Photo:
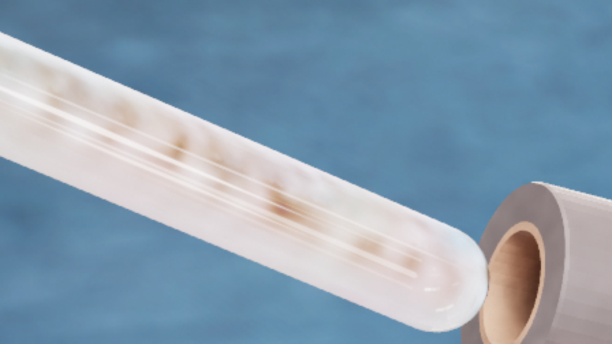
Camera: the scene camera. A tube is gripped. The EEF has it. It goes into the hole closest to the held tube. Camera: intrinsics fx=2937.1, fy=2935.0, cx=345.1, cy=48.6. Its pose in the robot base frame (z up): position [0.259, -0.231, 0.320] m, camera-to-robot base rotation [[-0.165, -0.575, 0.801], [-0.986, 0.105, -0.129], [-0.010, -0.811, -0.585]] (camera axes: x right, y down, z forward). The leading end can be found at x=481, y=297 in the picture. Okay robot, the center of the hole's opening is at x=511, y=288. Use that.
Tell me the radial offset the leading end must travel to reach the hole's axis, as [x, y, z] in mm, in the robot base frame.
[1.5, -0.7, 1.5]
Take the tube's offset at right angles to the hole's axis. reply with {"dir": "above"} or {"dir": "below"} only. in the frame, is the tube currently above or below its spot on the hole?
{"dir": "below"}
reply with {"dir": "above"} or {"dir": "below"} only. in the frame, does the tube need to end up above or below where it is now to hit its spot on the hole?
{"dir": "above"}
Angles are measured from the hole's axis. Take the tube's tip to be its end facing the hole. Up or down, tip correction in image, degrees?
Up 8.5°
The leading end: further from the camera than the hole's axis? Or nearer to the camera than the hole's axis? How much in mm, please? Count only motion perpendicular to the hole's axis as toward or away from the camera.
0.3 mm nearer
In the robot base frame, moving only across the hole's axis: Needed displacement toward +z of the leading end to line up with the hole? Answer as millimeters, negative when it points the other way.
1.5
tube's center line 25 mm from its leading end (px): x=330, y=233
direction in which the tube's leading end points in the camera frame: [0.85, 0.38, 0.35]
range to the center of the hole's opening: 42.2 cm
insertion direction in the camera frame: [0.90, 0.24, 0.36]
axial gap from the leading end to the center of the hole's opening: 4.5 mm
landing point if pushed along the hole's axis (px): x=508, y=304
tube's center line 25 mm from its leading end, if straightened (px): x=322, y=259
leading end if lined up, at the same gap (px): x=483, y=282
